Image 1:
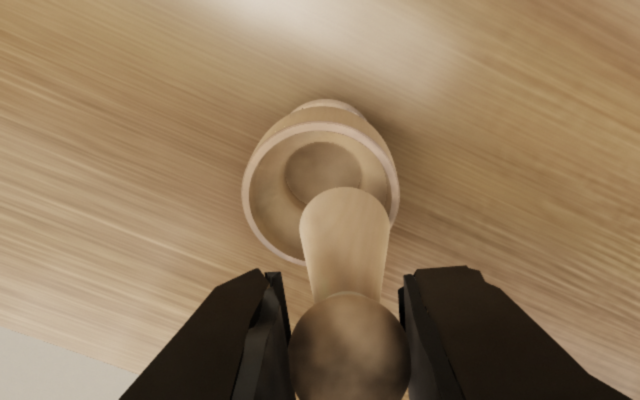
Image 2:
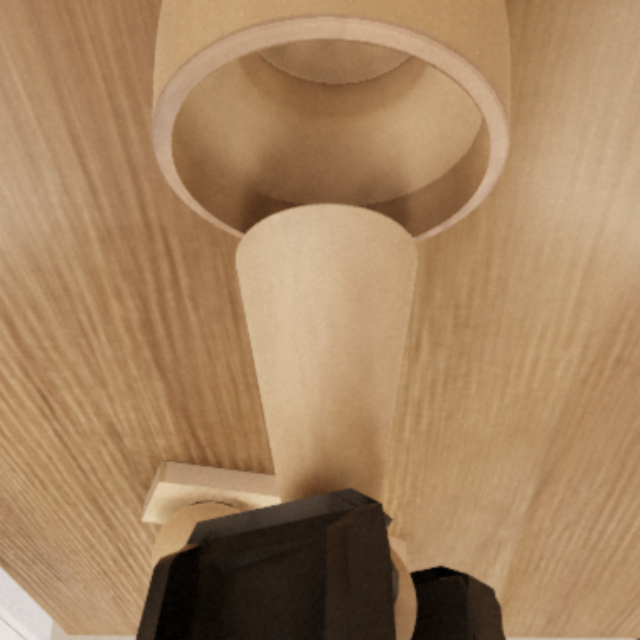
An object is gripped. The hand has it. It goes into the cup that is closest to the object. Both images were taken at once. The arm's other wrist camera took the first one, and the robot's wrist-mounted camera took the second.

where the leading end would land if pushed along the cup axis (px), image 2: (328, 195)

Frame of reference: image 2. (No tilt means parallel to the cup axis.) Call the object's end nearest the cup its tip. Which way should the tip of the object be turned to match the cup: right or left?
Right

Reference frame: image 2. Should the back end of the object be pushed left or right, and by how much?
Left, 2°
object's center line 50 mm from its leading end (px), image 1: (348, 359)
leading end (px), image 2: (327, 259)
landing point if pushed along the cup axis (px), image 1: (343, 212)

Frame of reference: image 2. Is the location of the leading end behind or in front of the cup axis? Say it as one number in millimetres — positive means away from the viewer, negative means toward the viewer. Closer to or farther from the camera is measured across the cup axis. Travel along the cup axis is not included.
+8.2

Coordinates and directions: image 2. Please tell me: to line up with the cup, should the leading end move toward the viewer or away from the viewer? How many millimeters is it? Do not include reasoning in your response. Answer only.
toward, 8.2 mm
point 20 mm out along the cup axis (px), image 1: (316, 231)

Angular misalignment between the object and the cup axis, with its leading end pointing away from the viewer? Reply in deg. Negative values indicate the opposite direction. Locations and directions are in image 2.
+1
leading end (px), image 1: (344, 228)
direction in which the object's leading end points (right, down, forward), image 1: [0.04, -0.36, 0.93]
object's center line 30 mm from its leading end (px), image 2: (329, 458)
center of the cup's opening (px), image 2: (331, 157)
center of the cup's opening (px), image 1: (319, 200)

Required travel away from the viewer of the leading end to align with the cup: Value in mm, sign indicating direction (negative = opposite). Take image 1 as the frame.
-3.8

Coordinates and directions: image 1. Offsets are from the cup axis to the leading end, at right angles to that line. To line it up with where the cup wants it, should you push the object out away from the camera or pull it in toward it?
Pull in
